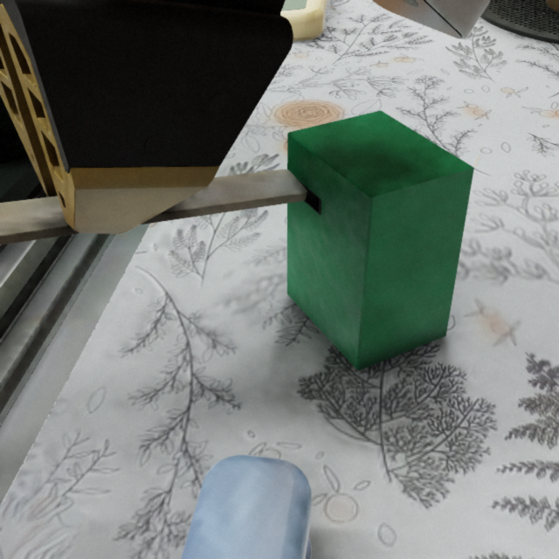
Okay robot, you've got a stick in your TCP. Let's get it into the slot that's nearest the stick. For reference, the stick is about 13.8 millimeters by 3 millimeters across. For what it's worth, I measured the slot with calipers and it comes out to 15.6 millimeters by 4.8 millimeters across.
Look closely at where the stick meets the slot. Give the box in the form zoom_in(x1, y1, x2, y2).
zoom_in(120, 100, 320, 300)
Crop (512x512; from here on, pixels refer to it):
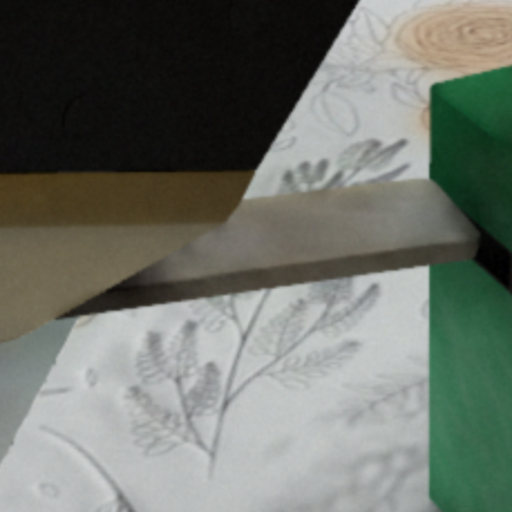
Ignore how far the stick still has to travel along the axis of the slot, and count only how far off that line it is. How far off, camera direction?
2.3 mm too close to the camera.
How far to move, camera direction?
2.3 mm away from the camera.
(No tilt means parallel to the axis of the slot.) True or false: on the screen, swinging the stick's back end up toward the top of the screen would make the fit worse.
True
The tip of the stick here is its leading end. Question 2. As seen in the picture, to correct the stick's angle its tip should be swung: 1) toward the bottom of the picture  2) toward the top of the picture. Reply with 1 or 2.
2
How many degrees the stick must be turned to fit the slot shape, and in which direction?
9° counterclockwise
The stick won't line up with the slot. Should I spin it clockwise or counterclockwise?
Spin it 9° counterclockwise.
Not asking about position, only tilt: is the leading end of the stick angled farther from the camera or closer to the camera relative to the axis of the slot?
farther
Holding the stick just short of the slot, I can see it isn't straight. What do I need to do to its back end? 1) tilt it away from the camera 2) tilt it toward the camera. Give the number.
1
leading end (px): [456, 216]
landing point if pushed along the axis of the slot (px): [476, 210]
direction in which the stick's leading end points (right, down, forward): [0.86, -0.17, 0.48]
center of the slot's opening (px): [476, 243]
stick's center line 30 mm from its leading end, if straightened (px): [228, 277]
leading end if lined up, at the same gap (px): [456, 249]
